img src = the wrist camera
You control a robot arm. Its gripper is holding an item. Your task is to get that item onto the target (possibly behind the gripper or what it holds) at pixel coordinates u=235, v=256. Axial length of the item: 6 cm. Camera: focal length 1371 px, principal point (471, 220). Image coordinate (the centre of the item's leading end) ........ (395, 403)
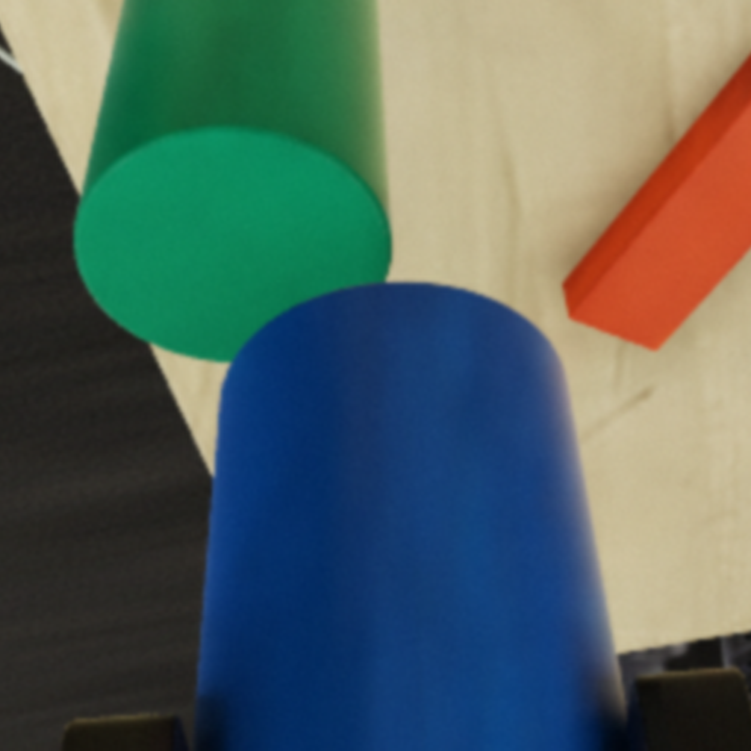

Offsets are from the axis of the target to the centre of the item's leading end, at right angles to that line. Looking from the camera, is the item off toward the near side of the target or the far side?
Far side
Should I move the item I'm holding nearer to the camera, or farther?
I should move it nearer.
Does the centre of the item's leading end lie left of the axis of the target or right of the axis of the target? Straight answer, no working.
right
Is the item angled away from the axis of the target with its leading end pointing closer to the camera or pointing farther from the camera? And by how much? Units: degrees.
1° closer
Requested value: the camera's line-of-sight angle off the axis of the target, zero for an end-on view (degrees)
42
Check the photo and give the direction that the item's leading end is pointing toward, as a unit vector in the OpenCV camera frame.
[-0.08, -0.65, 0.75]
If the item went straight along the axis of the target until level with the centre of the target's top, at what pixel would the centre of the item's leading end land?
(387, 262)
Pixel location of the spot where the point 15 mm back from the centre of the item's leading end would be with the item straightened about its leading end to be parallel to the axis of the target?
(403, 550)
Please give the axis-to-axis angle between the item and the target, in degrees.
1
